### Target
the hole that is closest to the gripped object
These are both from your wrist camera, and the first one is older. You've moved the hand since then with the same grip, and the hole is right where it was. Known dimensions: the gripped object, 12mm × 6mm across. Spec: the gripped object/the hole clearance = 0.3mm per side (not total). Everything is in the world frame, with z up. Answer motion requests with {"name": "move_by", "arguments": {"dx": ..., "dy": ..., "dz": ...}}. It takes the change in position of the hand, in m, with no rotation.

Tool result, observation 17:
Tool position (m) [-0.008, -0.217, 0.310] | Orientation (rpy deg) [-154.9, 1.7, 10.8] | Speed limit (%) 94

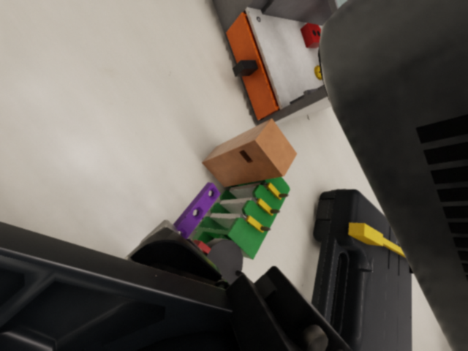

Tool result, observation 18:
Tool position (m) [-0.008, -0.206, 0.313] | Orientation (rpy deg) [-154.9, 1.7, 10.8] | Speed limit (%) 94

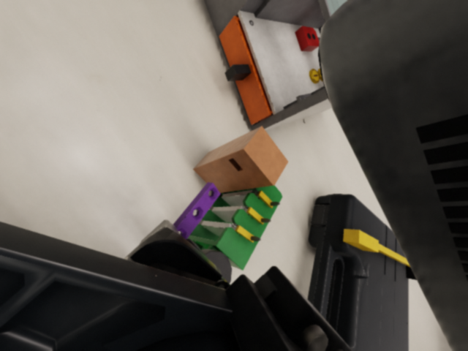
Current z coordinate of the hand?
0.313 m
